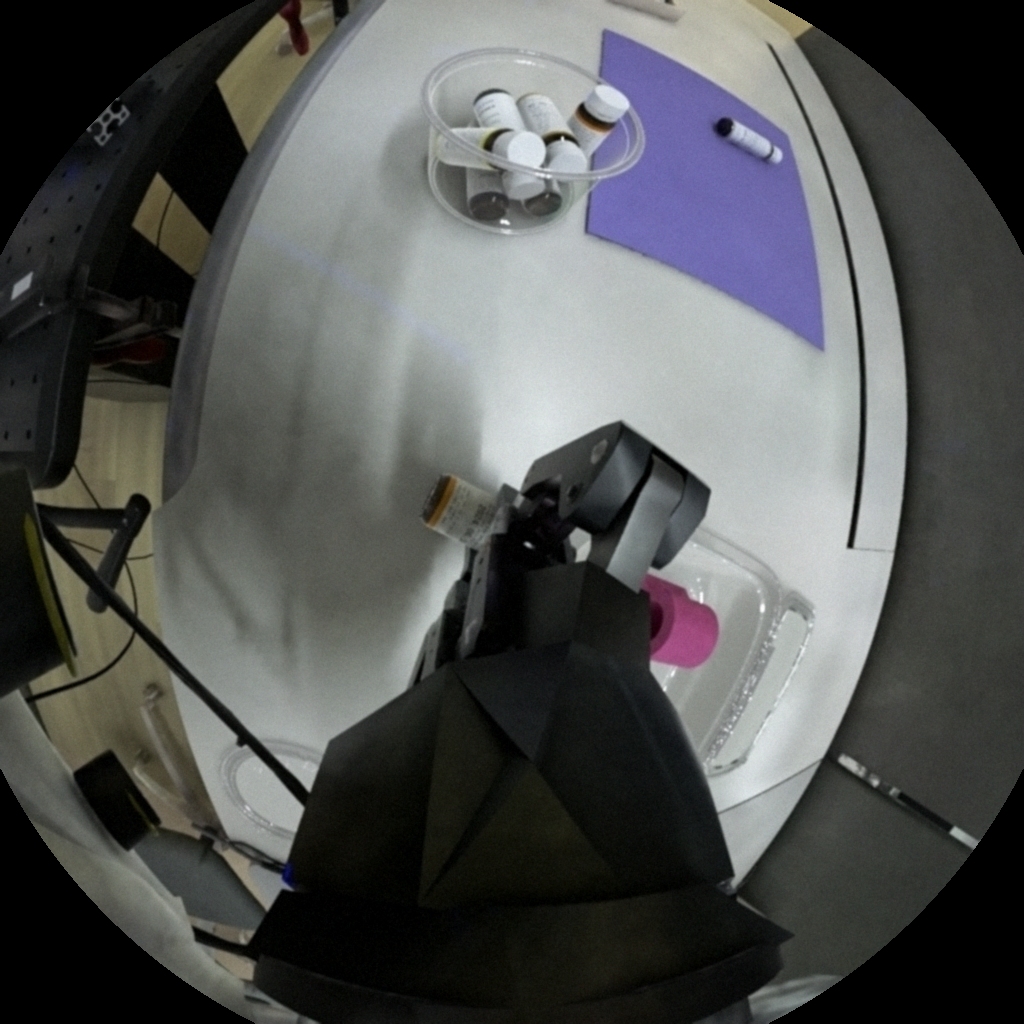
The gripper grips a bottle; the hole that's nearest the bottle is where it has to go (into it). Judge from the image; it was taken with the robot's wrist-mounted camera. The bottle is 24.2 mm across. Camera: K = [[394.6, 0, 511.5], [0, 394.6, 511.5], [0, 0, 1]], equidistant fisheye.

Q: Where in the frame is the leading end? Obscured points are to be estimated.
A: (565, 563)
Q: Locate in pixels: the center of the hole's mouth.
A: (647, 621)
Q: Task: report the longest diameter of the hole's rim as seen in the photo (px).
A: 43
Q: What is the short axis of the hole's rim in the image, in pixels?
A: 27
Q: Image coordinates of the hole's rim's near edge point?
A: (661, 627)
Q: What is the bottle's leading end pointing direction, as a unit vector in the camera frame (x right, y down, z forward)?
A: [0.85, 0.44, 0.27]
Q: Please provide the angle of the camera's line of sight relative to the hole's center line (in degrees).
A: 50.0
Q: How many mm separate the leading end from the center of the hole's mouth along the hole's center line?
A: 69 mm
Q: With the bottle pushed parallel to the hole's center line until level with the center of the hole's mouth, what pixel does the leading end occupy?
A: (668, 601)
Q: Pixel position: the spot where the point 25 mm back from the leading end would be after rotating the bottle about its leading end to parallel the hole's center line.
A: (518, 545)
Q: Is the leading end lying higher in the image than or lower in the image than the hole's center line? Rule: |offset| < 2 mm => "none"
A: Higher
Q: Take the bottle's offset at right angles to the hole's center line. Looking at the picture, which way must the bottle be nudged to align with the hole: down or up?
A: Down
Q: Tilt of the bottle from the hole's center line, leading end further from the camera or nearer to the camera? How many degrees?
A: 0.6 deg further
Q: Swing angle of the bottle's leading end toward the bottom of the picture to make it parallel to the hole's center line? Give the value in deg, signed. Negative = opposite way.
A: -4.7
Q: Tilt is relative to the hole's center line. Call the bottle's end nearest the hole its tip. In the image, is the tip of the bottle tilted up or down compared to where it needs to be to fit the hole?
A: down
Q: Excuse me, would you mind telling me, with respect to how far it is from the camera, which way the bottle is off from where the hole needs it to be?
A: Too near the camera
